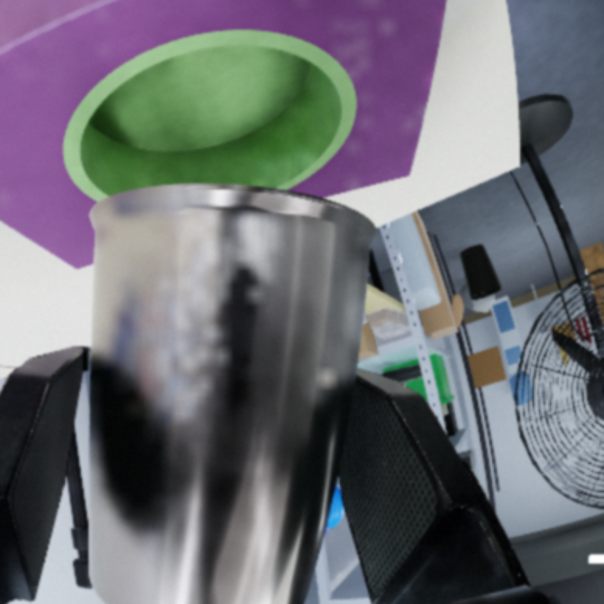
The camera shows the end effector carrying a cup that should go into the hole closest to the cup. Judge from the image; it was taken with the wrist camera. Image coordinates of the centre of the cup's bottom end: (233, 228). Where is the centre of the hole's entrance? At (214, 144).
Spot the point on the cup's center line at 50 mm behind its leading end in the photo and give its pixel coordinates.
(213, 467)

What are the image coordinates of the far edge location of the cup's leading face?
(246, 254)

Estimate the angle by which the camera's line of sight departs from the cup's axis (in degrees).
76.9 degrees

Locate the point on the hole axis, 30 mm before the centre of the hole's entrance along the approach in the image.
(246, 264)

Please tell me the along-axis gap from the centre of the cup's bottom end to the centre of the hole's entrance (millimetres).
21.1 mm

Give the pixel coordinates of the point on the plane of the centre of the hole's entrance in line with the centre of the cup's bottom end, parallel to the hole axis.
(212, 147)

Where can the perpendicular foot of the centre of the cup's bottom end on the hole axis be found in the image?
(236, 225)

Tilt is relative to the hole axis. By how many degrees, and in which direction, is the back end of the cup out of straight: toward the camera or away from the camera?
11.1°, away from the camera

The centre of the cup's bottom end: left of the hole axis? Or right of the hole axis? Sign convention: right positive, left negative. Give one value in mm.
-0.8

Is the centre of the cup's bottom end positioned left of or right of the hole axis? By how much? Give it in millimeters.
left, 0.8 mm

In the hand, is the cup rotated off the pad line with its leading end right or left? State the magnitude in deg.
right, 1.0 degrees

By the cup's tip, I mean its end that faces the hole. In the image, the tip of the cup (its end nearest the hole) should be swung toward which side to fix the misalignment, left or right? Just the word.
left

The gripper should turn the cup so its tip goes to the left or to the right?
So the tip goes to the left.

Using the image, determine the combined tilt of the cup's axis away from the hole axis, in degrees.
20.0 degrees
